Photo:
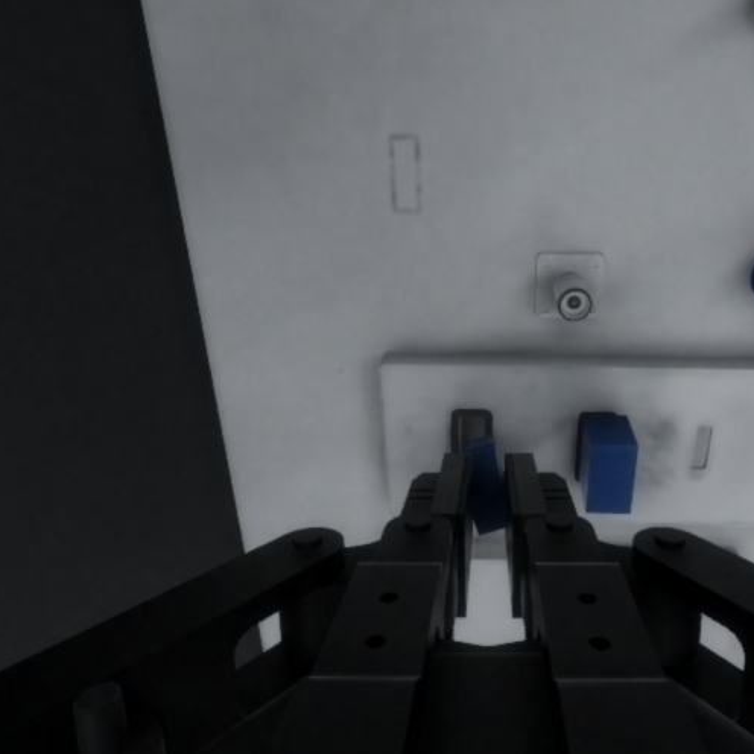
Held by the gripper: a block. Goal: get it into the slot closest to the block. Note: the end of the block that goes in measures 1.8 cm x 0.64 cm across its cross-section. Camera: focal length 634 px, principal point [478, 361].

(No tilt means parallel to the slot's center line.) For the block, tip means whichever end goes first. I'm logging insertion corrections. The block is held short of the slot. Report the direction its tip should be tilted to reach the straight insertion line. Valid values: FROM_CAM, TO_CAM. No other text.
TO_CAM
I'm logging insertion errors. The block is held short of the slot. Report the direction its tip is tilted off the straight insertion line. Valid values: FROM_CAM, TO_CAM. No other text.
FROM_CAM
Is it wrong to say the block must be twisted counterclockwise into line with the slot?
Yes
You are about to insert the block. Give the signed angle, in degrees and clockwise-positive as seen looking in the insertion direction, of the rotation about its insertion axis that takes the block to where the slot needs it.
+19°
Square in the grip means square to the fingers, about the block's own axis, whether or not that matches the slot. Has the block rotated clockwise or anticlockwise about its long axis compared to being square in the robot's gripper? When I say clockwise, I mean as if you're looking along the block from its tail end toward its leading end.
Anticlockwise
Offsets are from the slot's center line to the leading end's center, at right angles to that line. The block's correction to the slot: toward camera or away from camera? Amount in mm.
Toward camera, 1.8 mm.
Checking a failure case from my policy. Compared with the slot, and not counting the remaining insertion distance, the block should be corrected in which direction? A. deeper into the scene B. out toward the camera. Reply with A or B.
B
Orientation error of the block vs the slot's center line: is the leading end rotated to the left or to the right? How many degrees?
1° left
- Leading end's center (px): [489, 467]
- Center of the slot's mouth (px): [471, 446]
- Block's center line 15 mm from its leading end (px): [489, 490]
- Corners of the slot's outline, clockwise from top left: [458, 415], [485, 416], [484, 475], [458, 474]
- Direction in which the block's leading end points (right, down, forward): [0.01, -0.23, 0.97]
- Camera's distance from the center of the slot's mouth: 18.1 cm
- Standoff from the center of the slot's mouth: 7.4 mm
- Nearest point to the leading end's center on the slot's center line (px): [470, 460]
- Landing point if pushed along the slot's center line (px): [489, 452]
